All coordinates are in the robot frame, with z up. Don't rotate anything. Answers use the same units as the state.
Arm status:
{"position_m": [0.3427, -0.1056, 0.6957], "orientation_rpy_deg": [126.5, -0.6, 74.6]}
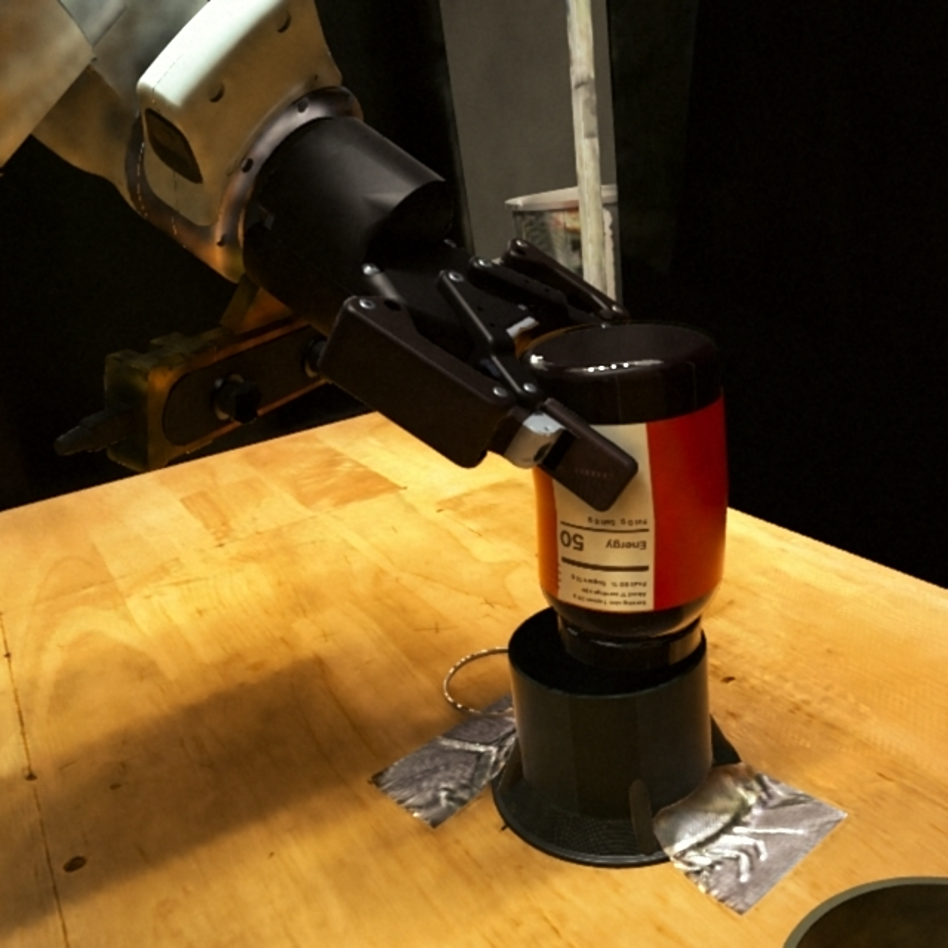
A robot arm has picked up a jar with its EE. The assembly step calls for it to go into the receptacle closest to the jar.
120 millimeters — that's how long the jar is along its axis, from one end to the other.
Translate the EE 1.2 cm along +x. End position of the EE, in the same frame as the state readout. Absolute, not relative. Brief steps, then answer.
Now at [0.3427, -0.1056, 0.6957]
Move by [0.0120, 0.0000, 0.0000]
x: 0.3427 + 0.0120 = 0.3547
y: -0.1056 + 0.0000 = -0.1056
z: 0.6957 + 0.0000 = 0.6957
Answer: [0.3547, -0.1056, 0.6957]
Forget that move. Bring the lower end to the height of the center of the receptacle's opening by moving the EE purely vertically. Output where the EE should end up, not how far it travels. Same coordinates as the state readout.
[0.3427, -0.1056, 0.6918]
